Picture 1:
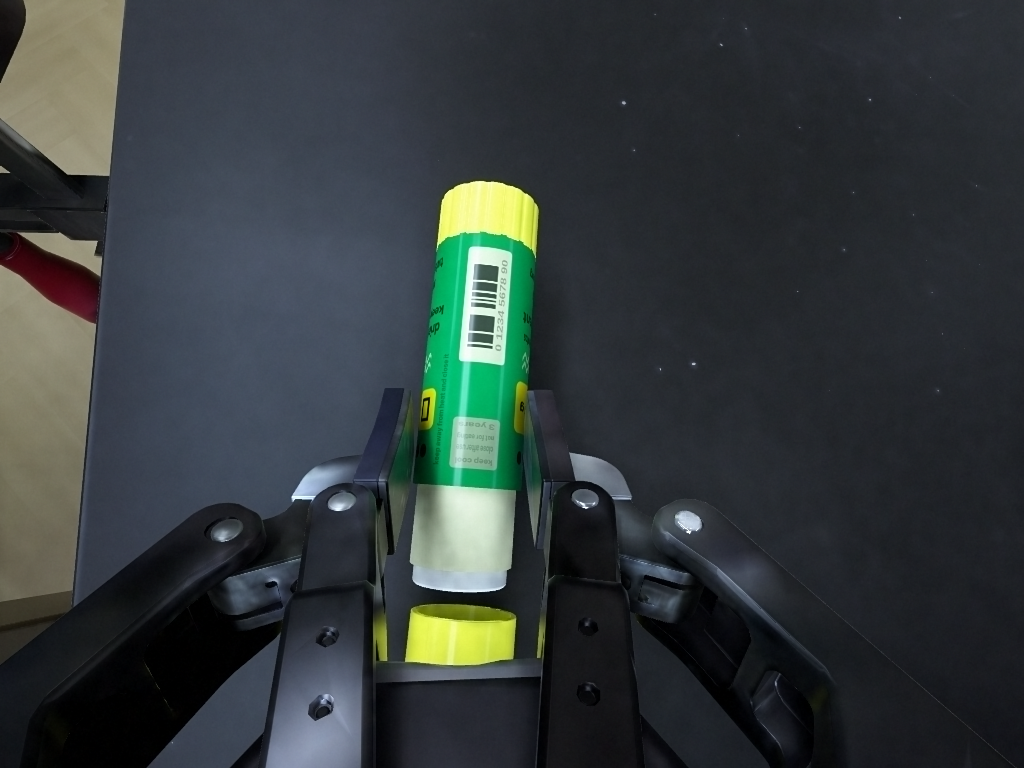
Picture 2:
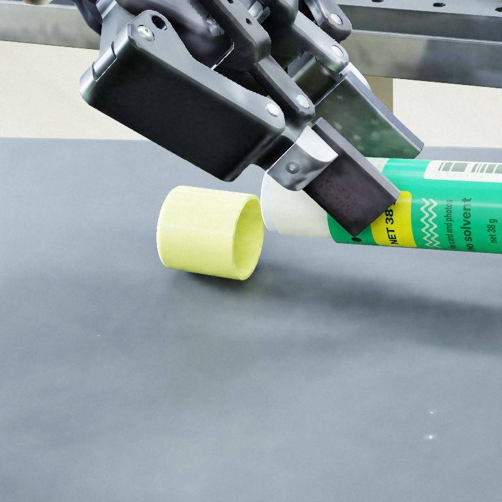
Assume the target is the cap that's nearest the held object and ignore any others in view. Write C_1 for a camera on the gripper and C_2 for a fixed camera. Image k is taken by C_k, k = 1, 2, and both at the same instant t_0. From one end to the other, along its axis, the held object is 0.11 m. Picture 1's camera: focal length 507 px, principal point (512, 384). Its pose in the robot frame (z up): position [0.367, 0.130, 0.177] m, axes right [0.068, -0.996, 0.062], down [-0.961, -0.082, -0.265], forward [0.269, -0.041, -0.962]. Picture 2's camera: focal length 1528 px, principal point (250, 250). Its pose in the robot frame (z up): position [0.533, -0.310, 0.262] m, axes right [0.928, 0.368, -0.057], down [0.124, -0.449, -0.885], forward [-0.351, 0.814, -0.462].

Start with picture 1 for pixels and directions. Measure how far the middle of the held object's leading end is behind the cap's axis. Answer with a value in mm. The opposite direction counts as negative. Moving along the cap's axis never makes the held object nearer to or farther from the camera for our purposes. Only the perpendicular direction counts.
-17
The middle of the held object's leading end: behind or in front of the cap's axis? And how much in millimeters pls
17 mm in front
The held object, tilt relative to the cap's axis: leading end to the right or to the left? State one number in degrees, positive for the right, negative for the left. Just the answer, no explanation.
1
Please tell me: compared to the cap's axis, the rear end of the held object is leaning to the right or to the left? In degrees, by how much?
1 degree left
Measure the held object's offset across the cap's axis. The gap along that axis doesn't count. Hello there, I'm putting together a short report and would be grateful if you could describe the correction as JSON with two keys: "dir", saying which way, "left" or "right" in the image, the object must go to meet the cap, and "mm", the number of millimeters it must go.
{"dir": "right", "mm": 2}
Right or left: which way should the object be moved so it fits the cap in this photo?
right
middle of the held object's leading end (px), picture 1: (459, 583)
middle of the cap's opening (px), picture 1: (464, 612)
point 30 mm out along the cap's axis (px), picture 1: (473, 506)
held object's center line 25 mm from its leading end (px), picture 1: (467, 487)
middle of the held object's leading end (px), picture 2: (273, 196)
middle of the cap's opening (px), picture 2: (248, 237)
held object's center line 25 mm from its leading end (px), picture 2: (341, 199)
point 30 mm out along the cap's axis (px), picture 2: (328, 249)
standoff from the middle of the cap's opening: 9 mm
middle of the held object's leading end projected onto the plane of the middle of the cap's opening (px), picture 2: (248, 192)
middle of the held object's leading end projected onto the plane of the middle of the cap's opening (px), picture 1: (455, 621)
